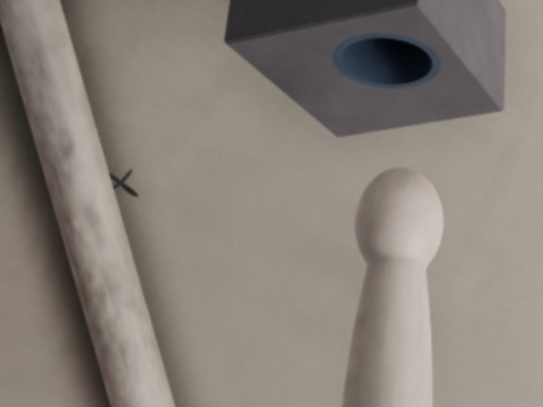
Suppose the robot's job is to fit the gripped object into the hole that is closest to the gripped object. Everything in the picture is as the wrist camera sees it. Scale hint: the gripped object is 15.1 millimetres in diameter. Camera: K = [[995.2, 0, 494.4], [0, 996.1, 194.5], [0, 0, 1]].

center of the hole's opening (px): (386, 62)
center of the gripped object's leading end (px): (402, 170)
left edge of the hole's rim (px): (340, 58)
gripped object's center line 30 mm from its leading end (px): (391, 338)
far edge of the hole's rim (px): (385, 84)
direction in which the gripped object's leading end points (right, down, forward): [0.03, -0.93, 0.37]
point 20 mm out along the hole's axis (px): (379, 160)
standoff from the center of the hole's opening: 23.0 mm
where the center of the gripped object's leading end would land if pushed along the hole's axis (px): (409, 55)
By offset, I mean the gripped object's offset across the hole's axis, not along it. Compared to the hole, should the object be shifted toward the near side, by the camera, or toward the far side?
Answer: Toward the far side, 3.2 mm.
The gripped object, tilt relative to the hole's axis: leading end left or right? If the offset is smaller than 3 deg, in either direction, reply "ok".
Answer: ok
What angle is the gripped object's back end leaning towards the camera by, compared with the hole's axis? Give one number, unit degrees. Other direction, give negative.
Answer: -1
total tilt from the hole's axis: 1 deg
